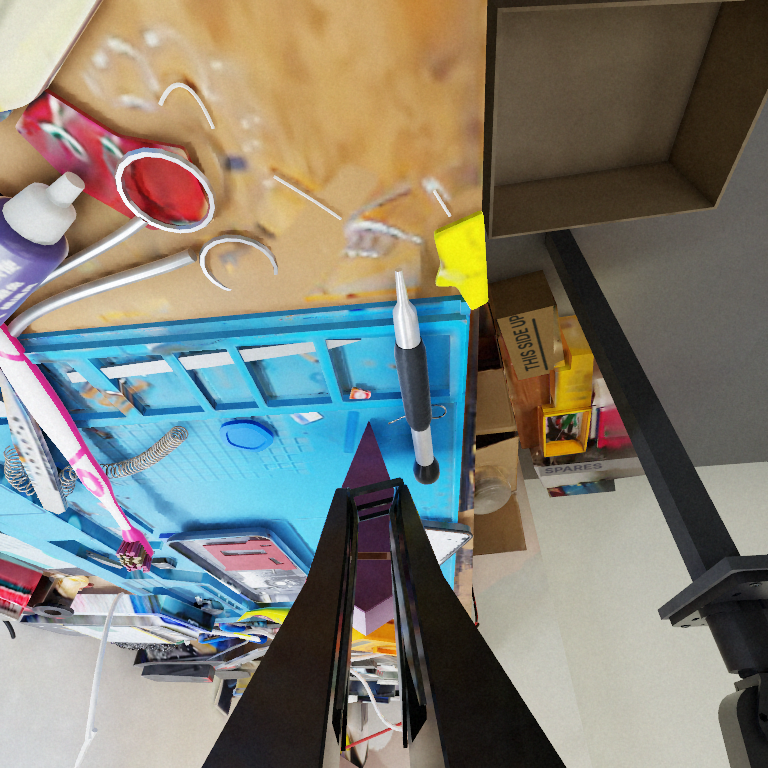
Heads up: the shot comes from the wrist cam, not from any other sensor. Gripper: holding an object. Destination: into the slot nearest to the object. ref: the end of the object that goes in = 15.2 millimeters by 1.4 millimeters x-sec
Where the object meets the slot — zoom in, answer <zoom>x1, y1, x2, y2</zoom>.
<zoom>290, 410, 480, 600</zoom>
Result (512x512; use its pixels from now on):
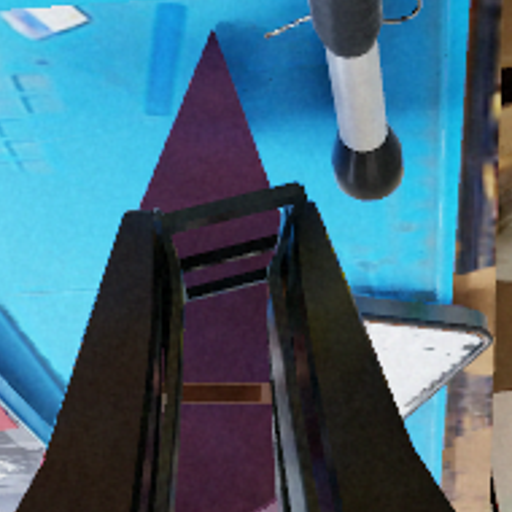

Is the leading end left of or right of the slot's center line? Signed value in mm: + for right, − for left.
4

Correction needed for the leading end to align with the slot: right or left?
left

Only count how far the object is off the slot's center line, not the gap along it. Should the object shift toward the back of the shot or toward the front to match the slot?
Toward the front

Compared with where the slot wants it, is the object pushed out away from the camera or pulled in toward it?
Pushed out

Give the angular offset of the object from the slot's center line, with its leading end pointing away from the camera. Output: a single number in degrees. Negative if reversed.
9

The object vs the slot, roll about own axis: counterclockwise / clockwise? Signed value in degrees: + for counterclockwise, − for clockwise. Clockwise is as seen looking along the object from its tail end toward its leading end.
15

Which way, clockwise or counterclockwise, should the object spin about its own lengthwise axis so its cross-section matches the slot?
clockwise

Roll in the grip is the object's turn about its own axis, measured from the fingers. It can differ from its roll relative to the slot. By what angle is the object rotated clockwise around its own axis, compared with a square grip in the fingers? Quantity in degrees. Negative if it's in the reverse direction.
-14

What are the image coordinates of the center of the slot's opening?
(205, 393)

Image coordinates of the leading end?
(231, 285)

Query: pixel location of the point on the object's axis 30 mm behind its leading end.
(232, 212)

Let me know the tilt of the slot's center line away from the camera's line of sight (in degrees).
18°

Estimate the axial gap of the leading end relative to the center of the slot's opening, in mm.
32 mm

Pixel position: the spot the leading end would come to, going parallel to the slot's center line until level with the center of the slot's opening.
(229, 375)

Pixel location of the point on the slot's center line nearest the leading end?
(202, 304)
